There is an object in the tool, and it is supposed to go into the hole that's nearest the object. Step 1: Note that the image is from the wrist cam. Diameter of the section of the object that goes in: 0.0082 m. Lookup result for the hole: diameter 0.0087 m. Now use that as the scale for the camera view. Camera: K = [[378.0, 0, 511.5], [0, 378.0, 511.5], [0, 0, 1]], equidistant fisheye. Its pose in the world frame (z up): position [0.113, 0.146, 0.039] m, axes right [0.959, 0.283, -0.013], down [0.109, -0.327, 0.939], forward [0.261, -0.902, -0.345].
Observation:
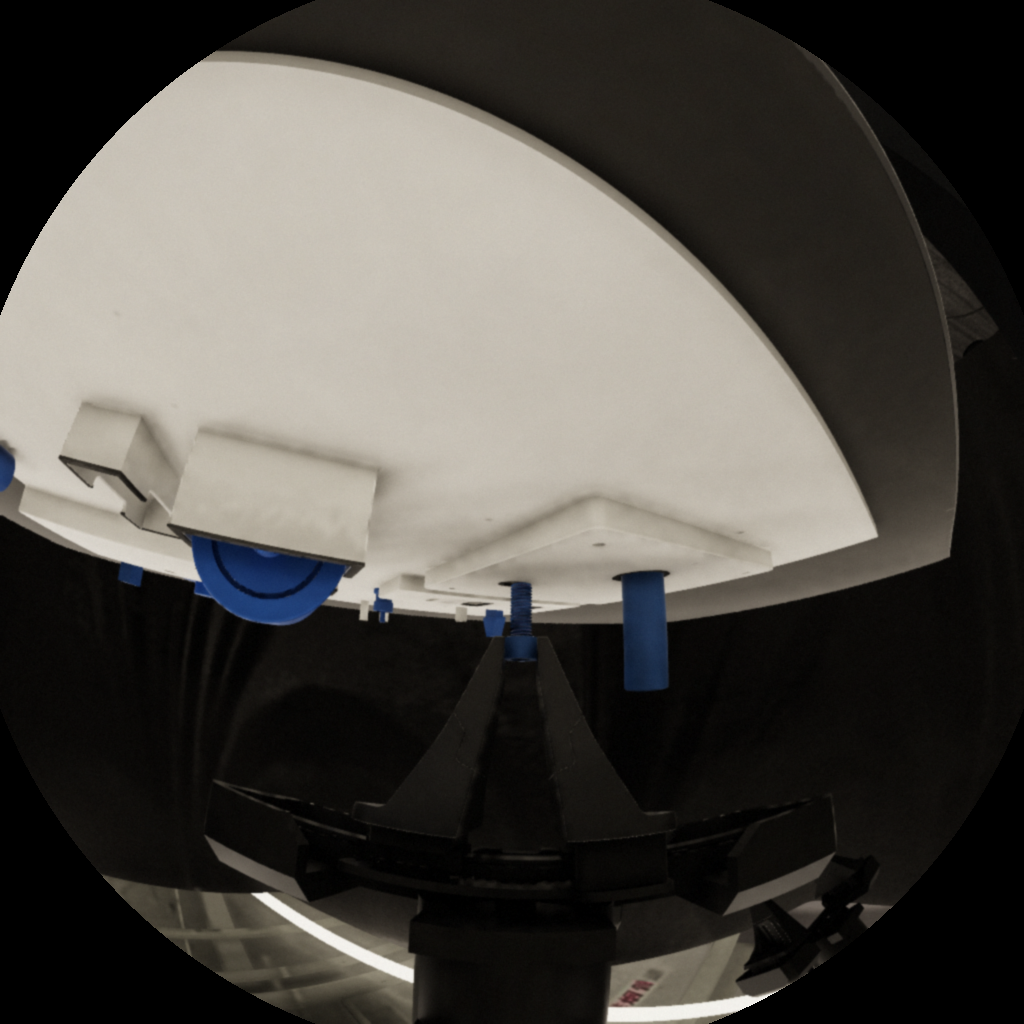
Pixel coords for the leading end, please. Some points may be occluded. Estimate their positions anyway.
(521, 585)
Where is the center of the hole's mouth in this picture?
(514, 584)
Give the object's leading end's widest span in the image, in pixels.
21 px
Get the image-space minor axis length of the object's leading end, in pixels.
6 px
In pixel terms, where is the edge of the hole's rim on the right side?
(525, 584)
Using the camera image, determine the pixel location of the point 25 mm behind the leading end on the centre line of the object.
(521, 650)
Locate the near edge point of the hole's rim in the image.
(514, 582)
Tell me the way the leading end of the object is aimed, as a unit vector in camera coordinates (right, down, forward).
[0.01, -0.88, 0.47]
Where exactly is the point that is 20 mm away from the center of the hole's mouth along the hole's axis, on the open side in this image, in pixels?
(513, 634)
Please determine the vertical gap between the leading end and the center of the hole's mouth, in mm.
1.2 mm
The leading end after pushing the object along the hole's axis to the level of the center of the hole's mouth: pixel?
(521, 582)
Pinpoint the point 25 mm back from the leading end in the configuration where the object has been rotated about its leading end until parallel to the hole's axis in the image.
(520, 650)
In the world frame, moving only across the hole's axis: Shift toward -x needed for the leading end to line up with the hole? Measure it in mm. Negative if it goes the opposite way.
1.3
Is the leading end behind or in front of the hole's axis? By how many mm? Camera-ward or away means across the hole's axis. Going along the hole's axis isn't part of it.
Unclear from this view: somewhere between 7.0 mm in front and 4.0 mm behind. I'd look again from closer, or from another side.
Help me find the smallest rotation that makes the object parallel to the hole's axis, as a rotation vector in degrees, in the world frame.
[8, 2, 0]
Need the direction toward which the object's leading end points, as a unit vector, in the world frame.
[0.04, -0.13, -0.99]
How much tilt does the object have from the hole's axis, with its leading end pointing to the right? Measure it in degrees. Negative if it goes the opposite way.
0
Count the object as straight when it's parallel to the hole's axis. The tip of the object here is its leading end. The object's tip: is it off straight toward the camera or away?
Away, by 8°.
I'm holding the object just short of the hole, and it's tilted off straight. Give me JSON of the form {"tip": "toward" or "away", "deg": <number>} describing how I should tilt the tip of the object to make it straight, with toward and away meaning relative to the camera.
{"tip": "toward", "deg": 8}
